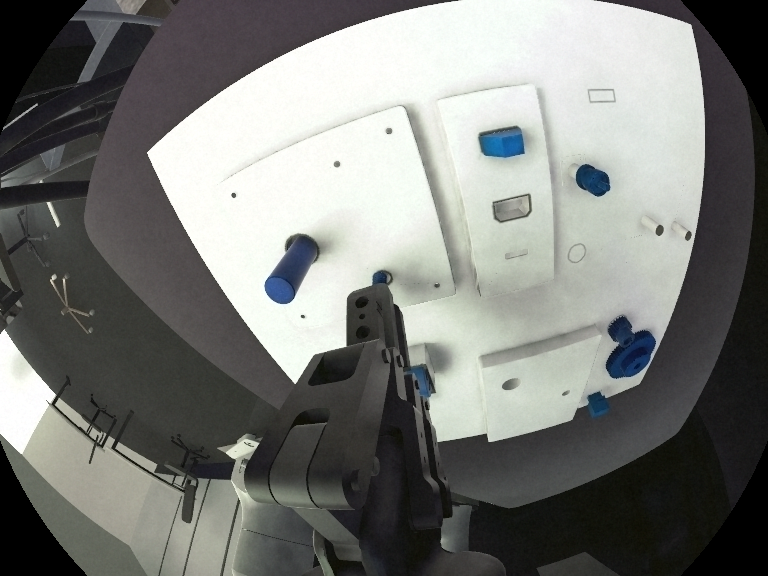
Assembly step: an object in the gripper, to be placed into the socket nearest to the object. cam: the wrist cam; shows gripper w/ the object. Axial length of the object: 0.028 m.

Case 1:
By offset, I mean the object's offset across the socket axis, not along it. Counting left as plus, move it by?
-2 mm
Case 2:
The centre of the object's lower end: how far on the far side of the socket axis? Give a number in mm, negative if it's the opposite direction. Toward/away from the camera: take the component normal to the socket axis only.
-3
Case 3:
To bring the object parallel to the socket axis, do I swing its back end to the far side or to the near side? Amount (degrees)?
Hard to tell from this view: probably between 31 degrees to the near side and 1 degree to the near side. A closer look or another angle would help.
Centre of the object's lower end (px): [380, 276]
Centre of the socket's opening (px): [382, 278]
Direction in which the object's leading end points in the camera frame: [0.06, -0.77, 0.64]
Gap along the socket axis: 2 mm
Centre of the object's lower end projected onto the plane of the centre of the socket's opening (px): [380, 273]
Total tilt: 15 degrees
